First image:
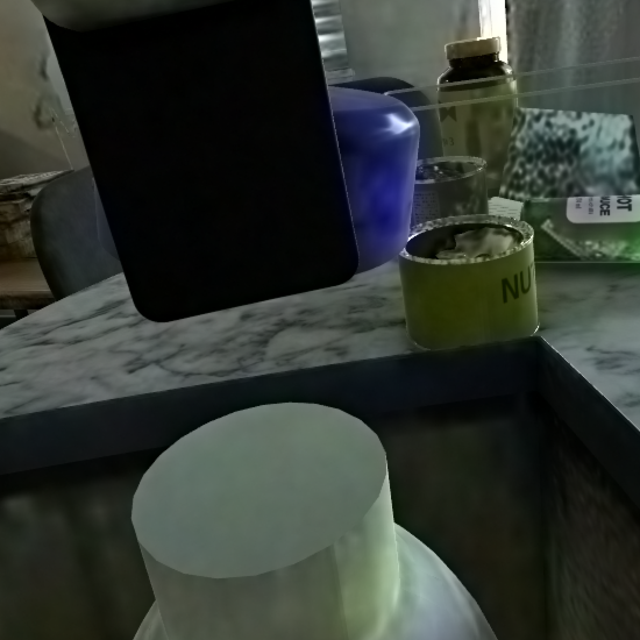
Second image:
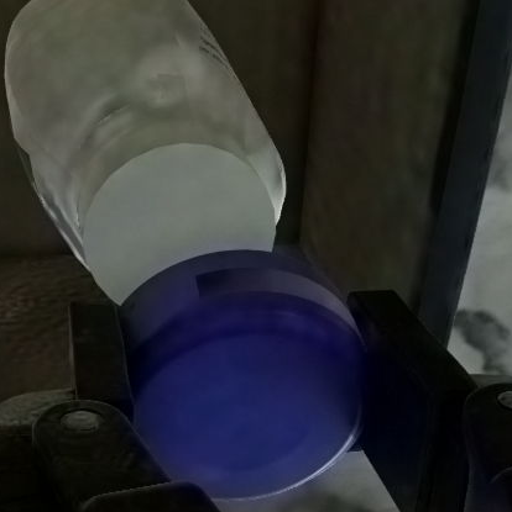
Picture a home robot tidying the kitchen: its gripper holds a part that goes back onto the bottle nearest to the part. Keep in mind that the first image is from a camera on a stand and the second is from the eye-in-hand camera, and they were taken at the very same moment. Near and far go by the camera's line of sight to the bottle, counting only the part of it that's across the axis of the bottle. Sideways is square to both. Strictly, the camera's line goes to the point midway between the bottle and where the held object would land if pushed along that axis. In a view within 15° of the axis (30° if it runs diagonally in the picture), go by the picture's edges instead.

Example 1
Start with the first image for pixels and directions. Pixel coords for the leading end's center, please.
(255,230)

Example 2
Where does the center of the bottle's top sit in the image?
(259,473)

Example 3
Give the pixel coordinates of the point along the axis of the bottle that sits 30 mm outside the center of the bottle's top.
(217,277)

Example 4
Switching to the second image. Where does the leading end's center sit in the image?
(225,348)

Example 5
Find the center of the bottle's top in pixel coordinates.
(179,236)

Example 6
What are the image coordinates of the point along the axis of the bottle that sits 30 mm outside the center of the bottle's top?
(206,304)

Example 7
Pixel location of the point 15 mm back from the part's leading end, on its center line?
(240,410)

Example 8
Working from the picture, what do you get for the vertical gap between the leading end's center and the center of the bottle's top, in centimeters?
3.46 cm

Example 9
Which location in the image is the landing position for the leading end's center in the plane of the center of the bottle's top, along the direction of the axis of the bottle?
(191,264)

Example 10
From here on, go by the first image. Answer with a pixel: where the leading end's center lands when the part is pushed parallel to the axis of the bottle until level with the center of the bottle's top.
(299,455)

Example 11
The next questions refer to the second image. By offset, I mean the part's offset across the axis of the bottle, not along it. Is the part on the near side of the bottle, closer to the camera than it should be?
No

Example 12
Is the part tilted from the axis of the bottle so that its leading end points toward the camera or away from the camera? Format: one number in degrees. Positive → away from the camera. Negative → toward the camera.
-10

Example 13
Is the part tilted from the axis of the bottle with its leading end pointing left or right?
right

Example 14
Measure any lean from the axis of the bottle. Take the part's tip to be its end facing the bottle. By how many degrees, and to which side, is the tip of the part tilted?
5° to the right

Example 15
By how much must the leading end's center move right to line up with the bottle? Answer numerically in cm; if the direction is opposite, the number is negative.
-0.03
